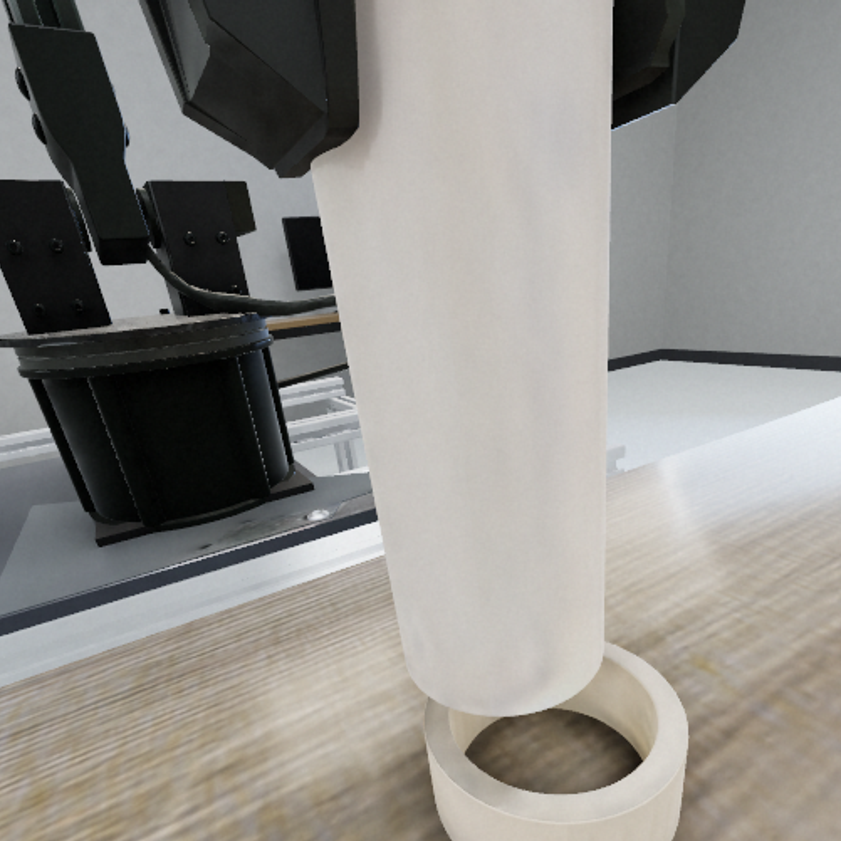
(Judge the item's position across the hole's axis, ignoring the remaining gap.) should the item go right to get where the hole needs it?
yes

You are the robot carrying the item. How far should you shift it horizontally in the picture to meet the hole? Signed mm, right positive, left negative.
+6.9 mm
